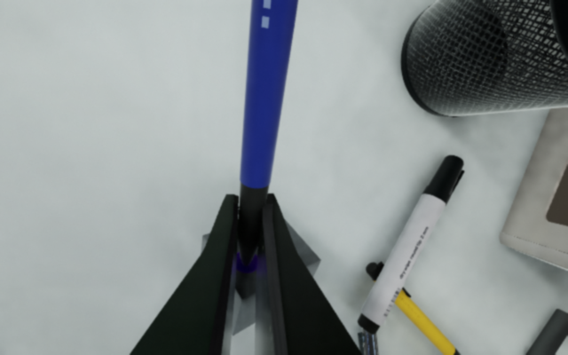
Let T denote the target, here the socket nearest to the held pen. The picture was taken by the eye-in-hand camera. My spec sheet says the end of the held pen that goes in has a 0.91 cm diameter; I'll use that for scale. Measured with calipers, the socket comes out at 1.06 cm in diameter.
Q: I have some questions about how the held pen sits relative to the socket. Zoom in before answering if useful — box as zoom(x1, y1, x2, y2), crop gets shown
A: zoom(190, 200, 290, 300)
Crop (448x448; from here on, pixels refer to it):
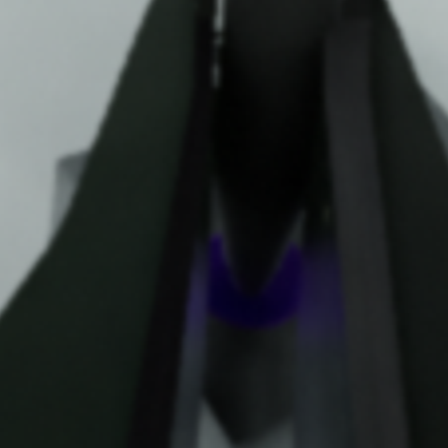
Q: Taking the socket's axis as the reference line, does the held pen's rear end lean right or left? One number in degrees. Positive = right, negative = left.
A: -5
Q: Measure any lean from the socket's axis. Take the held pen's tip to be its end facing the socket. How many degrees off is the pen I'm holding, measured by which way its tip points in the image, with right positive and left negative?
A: 5°
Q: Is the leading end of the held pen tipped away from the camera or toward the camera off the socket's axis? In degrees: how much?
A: 0°
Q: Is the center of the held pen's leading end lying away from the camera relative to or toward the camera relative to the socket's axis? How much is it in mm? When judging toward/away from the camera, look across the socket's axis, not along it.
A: toward, 1.6 mm
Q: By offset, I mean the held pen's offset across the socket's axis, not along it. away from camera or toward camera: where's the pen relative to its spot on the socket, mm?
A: toward camera, 1.6 mm
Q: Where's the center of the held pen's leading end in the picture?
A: (250, 285)
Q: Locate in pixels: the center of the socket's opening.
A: (251, 276)
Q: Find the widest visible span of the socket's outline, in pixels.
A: 112 px
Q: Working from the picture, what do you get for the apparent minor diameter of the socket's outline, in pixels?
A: 92 px
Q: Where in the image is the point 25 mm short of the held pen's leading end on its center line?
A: (272, 87)
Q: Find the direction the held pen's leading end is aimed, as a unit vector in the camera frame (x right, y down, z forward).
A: [-0.15, 0.82, 0.55]
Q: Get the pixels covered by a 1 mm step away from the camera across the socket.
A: 8.7
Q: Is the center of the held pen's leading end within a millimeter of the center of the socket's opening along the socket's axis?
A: yes
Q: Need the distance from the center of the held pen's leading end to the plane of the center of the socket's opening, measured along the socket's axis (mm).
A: 0.7 mm
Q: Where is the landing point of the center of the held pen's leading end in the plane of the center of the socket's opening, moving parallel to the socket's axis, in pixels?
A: (249, 290)
